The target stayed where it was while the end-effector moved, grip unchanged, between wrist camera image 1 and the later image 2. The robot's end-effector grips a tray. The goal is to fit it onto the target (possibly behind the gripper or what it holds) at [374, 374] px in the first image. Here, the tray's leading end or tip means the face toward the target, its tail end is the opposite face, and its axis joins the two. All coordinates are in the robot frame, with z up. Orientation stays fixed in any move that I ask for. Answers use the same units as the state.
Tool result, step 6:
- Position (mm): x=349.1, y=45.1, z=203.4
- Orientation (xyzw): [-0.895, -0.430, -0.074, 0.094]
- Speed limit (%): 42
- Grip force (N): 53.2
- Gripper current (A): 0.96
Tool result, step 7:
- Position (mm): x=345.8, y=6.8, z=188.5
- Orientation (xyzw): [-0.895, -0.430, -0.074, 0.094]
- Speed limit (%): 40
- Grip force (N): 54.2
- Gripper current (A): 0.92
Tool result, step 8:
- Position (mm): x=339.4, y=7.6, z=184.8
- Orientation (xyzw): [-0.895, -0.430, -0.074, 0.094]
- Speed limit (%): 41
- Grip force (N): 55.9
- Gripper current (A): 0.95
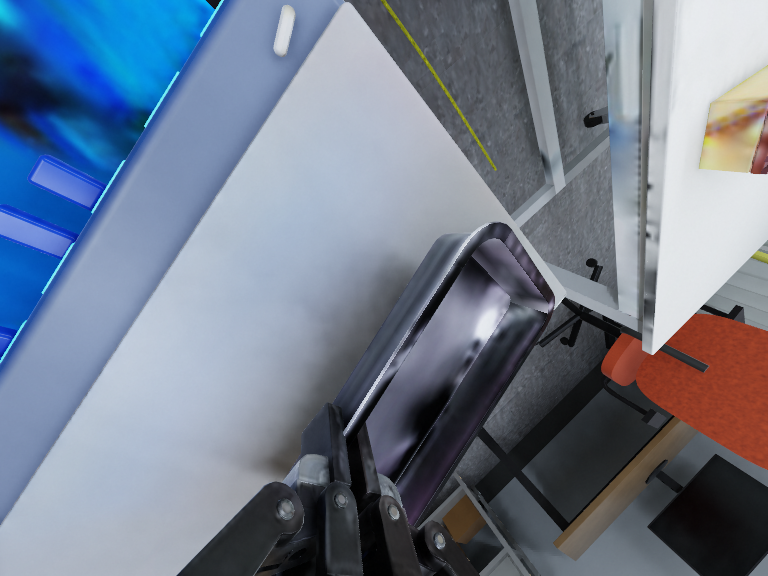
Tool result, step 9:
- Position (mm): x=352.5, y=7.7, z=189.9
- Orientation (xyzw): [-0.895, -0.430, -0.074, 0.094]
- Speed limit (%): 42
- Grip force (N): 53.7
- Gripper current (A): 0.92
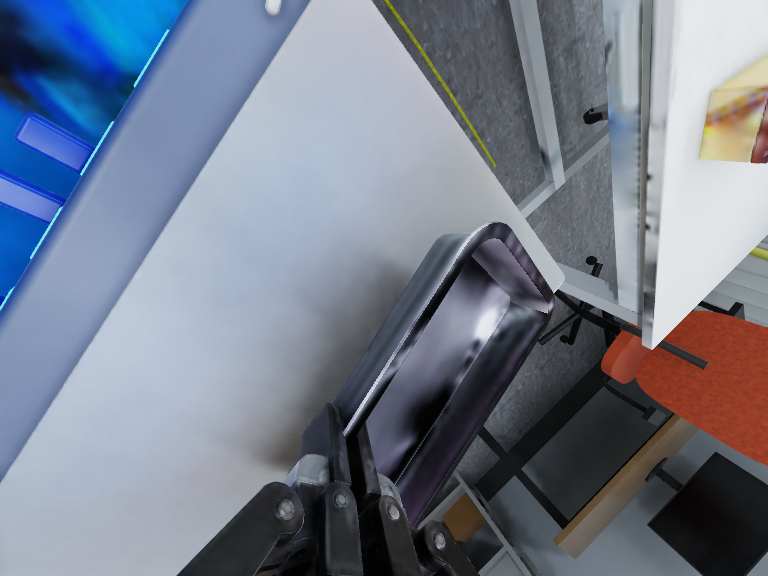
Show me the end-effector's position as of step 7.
x=345.8, y=6.8, z=188.5
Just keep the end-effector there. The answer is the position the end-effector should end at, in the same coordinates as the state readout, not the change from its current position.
x=352.5, y=7.7, z=189.9
